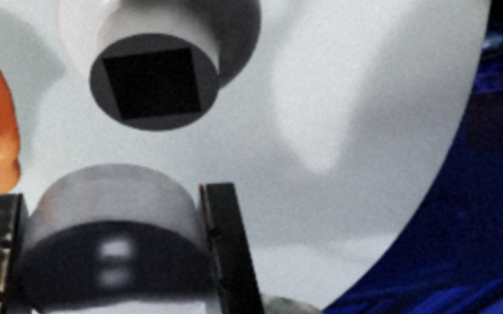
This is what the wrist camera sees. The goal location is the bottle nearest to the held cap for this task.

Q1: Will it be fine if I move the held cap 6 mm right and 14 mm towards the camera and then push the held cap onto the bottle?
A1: No. Tilt the held cap's rear end 4 deg left and 8 deg away from the camera, pivoting on its leading end. Then make that move, and push it straight on.
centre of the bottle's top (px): (153,86)
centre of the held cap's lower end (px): (116,222)
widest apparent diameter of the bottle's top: 130 px
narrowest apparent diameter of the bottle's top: 98 px
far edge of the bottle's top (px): (148,131)
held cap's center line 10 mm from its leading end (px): (116,259)
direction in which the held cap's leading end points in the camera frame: [-0.02, -0.64, 0.77]
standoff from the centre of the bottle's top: 31 mm
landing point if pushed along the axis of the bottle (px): (127,124)
